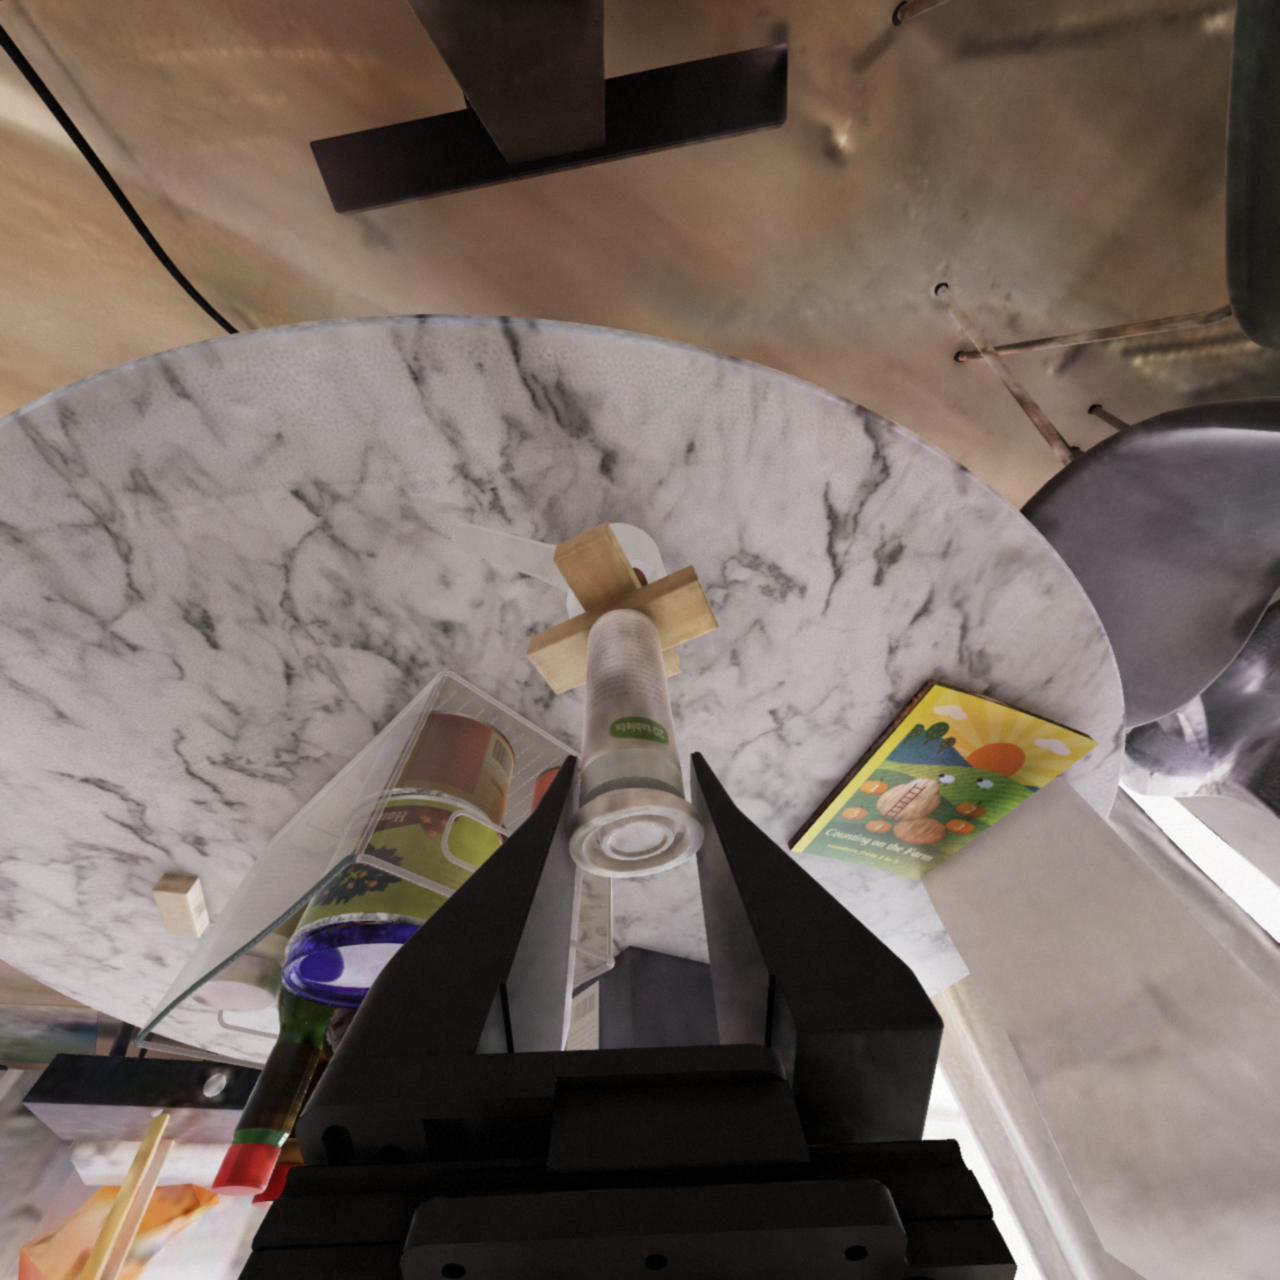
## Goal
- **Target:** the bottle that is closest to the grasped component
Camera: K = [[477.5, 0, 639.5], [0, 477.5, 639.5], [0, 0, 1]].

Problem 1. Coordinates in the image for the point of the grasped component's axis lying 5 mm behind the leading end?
(635, 839)

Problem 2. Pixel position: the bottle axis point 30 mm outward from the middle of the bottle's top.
(638, 937)

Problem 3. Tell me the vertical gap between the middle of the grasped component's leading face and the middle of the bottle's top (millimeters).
1.1 mm

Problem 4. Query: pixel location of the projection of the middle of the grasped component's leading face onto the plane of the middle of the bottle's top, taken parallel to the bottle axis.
(635, 817)

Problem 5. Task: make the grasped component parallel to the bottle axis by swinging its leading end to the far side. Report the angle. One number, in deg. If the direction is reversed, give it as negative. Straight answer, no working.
2.6

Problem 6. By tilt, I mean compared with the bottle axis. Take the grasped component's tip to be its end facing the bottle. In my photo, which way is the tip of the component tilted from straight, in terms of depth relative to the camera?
Toward the camera

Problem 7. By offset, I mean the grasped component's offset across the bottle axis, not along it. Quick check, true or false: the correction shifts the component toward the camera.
True
